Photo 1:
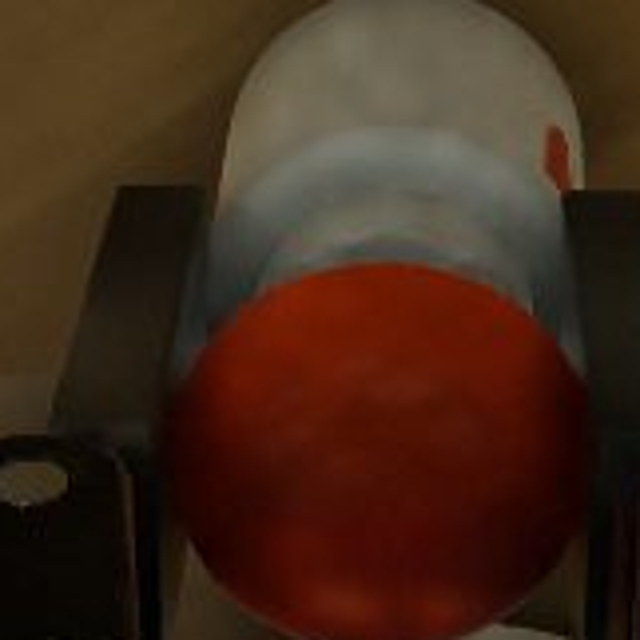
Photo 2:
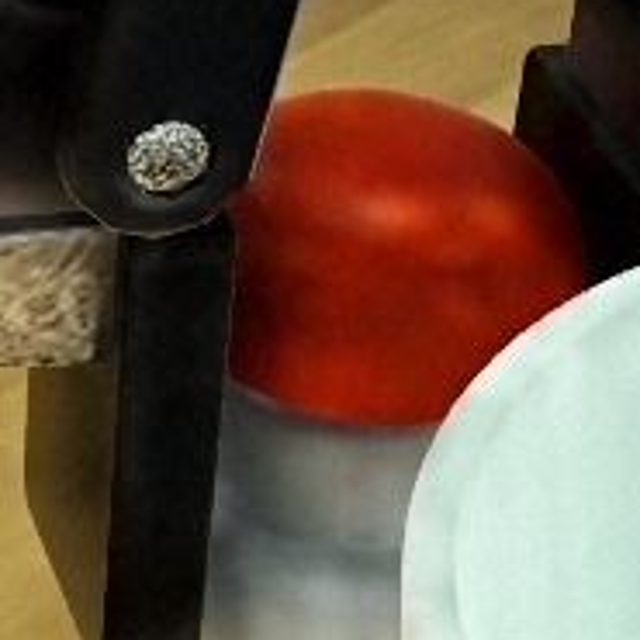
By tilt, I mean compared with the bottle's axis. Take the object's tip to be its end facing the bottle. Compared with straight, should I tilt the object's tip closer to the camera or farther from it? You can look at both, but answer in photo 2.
Closer to the camera.
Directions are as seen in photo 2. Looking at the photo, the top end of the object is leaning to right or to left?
right
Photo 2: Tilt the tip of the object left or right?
Right
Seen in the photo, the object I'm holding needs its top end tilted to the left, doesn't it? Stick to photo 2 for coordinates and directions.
Yes
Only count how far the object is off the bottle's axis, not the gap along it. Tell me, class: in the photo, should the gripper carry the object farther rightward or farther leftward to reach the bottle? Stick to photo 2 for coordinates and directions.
It should carry it farther leftward.
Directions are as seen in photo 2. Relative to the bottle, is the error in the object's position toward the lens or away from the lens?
Toward the lens
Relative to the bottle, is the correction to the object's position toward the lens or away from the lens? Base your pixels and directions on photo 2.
Away from the lens
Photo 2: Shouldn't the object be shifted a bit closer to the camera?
No
